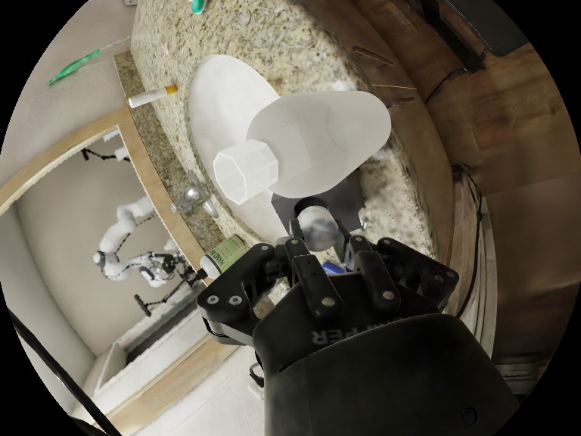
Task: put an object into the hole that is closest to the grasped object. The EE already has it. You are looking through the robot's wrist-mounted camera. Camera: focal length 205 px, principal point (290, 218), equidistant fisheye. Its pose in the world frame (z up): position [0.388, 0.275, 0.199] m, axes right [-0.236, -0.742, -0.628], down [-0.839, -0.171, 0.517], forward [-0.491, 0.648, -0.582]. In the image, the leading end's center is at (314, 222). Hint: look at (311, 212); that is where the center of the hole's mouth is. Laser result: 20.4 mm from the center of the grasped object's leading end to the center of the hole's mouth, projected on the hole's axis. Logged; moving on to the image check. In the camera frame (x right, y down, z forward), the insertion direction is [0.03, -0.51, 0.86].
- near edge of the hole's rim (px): (309, 196)
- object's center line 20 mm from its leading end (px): (319, 234)
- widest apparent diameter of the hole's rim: 36 px
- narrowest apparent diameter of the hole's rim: 31 px
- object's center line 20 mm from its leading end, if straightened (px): (316, 236)
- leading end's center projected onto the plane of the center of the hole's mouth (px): (313, 210)

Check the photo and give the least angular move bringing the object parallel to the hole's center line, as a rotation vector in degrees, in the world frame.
[-7, -3, -2]

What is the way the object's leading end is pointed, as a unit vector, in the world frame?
[-0.06, 0.72, -0.70]

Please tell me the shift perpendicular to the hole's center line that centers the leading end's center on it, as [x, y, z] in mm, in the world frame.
[-1.6, 1.5, 1.2]

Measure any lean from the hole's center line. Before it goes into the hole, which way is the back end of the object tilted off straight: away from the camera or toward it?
The back end is tilted 4° toward the camera.

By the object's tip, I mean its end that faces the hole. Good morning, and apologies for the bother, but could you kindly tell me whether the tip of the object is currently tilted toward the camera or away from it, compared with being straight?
Away

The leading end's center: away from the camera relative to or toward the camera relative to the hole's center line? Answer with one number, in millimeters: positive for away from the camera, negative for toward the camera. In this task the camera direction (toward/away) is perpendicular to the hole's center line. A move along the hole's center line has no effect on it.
-2

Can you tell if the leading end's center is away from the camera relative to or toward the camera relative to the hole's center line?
toward

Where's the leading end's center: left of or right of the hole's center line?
right

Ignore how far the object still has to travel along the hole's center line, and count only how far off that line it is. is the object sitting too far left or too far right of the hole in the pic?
too far right

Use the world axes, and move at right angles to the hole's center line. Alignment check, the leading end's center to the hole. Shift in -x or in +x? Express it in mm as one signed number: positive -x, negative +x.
2
